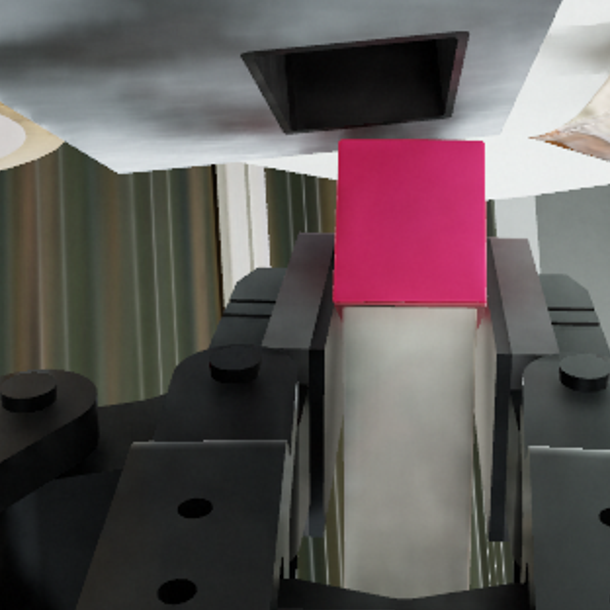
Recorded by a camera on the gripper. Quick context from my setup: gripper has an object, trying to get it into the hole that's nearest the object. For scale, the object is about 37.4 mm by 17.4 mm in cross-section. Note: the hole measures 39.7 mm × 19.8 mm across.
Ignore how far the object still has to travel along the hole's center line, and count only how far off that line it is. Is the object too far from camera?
Yes

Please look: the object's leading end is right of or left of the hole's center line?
right

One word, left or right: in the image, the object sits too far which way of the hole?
right

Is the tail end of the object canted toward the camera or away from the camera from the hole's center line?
toward

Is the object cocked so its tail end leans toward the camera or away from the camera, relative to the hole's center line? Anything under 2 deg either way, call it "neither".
toward

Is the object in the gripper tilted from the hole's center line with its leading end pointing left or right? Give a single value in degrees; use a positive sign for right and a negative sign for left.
6

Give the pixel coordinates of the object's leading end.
[413, 179]

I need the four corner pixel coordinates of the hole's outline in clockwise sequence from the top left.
[252, 56], [458, 36], [444, 116], [291, 131]

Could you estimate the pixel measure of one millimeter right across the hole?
8.9

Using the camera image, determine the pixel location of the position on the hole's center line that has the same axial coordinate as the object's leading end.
[368, 151]

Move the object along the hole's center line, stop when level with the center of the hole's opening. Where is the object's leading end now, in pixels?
[407, 128]
